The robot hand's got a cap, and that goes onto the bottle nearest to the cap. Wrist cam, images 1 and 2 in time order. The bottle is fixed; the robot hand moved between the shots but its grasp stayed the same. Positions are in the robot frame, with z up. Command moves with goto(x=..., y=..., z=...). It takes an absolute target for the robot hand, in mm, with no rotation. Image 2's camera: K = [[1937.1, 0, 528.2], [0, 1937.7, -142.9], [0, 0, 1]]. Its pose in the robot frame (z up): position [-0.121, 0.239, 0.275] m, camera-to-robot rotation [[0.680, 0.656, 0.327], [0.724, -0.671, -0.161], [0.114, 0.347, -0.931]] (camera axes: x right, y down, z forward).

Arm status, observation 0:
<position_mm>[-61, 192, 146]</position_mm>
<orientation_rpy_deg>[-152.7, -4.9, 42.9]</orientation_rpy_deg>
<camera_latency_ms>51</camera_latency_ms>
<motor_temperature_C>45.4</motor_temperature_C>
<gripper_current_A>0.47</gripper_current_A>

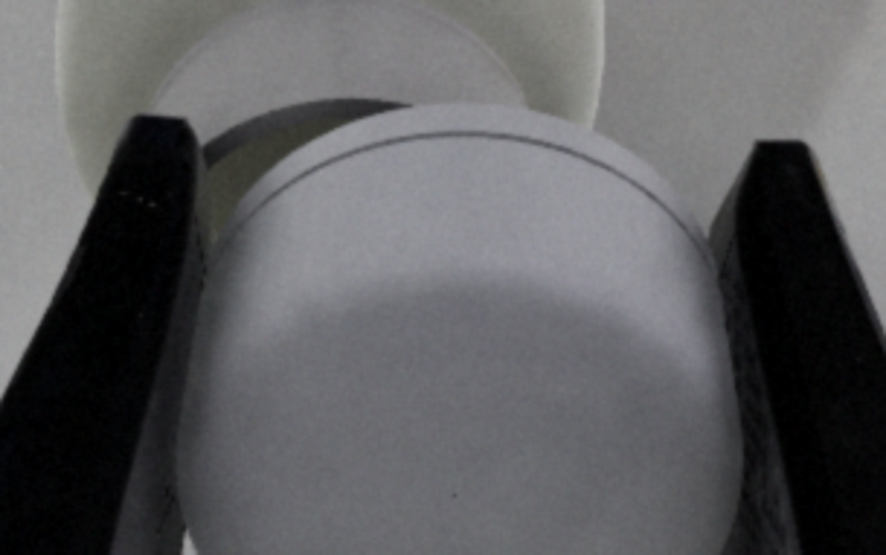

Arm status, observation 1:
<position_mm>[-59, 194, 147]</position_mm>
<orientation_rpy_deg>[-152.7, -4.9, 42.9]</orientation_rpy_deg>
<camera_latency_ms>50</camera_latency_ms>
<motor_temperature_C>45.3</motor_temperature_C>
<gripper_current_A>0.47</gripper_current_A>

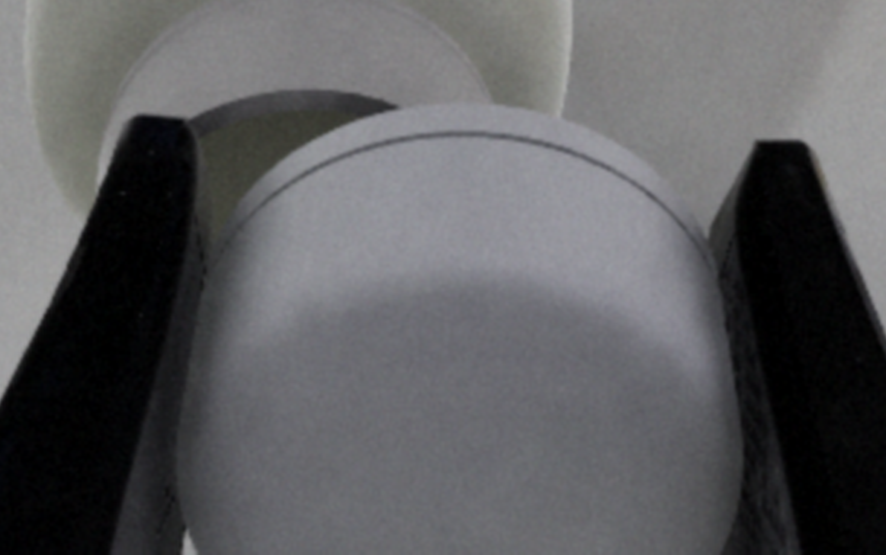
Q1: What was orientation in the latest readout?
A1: [-152.7, -4.9, 42.9]
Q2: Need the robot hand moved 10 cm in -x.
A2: goto(x=-159, y=194, z=147)
